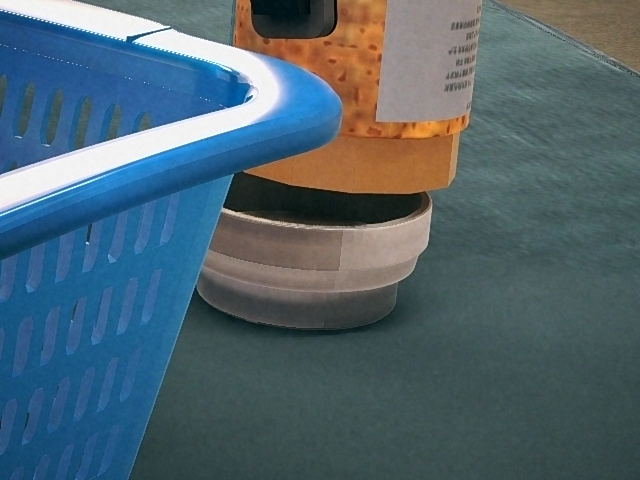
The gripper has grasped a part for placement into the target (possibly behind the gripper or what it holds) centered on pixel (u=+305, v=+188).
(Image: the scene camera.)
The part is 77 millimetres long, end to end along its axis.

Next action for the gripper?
Tilt the part's rear end 4° toward the camera, pivoting on its lower end. Move the part 9.4 mm left and 4.7 mm toward the camera. Then slide it straight in.
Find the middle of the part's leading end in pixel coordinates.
(341, 167)
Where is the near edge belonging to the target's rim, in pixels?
(300, 224)
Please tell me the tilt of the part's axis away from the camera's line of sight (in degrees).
78°
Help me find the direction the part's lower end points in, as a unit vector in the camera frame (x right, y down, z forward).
[-0.09, 0.97, 0.23]
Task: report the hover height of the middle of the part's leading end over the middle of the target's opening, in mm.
5.8 mm
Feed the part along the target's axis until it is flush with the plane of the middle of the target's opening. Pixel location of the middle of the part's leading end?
(339, 187)
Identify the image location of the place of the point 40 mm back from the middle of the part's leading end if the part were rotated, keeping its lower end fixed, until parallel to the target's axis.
(354, 25)
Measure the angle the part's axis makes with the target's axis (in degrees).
4°
